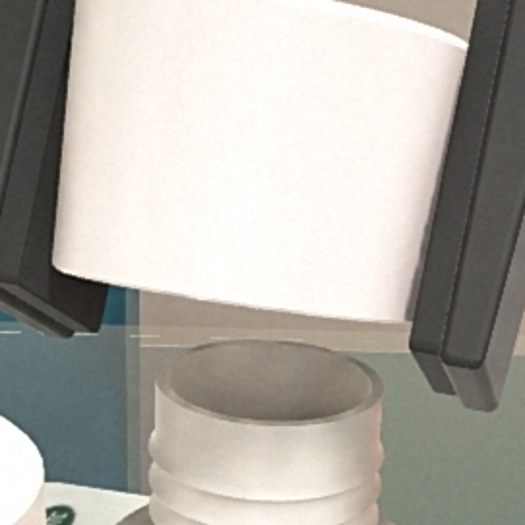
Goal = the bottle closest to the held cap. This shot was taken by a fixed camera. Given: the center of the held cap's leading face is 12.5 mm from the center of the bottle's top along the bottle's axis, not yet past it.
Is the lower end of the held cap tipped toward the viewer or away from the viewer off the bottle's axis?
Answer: Toward

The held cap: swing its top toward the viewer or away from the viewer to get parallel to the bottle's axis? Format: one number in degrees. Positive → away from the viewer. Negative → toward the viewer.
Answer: -14.7

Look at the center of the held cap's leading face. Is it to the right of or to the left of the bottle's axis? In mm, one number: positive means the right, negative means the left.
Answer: -2.6

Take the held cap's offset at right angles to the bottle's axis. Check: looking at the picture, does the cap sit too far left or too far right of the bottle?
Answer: Too far left

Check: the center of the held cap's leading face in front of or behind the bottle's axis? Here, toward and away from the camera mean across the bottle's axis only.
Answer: In front

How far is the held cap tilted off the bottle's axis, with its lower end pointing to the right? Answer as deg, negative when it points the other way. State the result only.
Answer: -5.0

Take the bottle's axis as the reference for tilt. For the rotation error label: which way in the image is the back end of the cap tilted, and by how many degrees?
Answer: Right, 5.0°

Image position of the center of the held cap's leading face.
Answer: (249, 293)

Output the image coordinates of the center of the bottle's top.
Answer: (270, 379)

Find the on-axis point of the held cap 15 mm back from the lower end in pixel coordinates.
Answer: (268, 145)

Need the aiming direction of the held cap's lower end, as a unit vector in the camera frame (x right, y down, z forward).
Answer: [-0.15, 0.96, 0.22]

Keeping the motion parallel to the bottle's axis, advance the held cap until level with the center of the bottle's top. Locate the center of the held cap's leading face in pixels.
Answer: (245, 404)
